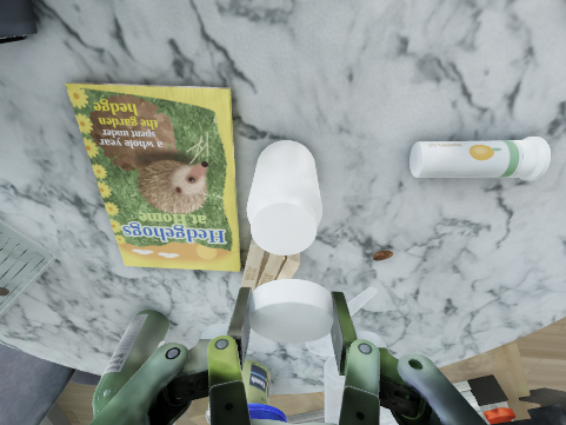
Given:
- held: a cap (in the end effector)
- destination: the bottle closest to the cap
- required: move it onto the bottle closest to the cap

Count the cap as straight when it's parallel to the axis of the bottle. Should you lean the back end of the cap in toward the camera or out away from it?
toward
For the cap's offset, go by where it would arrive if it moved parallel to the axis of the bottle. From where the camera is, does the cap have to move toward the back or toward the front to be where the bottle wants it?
front
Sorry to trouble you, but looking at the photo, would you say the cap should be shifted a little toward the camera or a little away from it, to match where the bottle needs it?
toward
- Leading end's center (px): (291, 302)
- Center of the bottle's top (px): (283, 230)
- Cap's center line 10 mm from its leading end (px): (291, 319)
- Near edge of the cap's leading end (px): (292, 278)
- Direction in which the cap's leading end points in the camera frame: [0.05, -0.66, 0.75]
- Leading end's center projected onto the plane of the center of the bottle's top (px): (291, 260)
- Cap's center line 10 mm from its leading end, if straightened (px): (291, 317)
